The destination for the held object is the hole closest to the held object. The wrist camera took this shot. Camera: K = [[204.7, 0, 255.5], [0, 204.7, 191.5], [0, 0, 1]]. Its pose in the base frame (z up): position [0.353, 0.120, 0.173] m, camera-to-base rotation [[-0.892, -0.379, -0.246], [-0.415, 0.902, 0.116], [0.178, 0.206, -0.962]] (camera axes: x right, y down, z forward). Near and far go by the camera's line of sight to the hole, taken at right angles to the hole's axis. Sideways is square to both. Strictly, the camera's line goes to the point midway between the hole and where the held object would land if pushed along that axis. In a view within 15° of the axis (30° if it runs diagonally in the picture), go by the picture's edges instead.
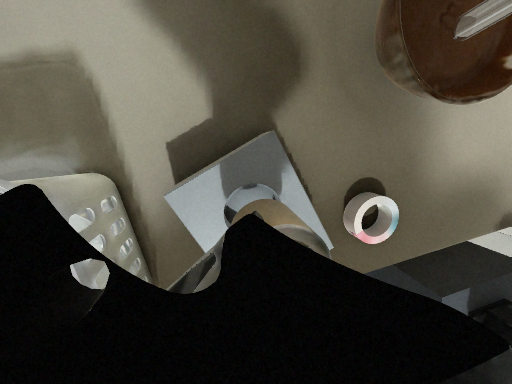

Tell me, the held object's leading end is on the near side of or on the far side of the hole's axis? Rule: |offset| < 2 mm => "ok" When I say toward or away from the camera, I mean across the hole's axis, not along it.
Far side
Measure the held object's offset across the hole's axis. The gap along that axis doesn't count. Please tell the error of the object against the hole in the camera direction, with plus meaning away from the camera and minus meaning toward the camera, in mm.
+4.0 mm
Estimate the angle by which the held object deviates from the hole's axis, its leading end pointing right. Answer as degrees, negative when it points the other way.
+1.6
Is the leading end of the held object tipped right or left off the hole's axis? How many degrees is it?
1.6° right
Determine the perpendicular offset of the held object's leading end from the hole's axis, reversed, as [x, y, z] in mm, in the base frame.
[3.1, -2.5, 0.0]
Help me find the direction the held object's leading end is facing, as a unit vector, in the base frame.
[-0.02, -0.02, -1.00]
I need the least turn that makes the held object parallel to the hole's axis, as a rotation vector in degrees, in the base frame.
[1, -1, 0]
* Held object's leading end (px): (264, 232)
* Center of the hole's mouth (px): (253, 212)
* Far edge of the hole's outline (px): (266, 236)
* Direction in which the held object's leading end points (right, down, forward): [-0.15, -0.21, 0.97]
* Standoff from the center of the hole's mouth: 26.2 mm
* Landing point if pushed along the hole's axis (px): (256, 217)
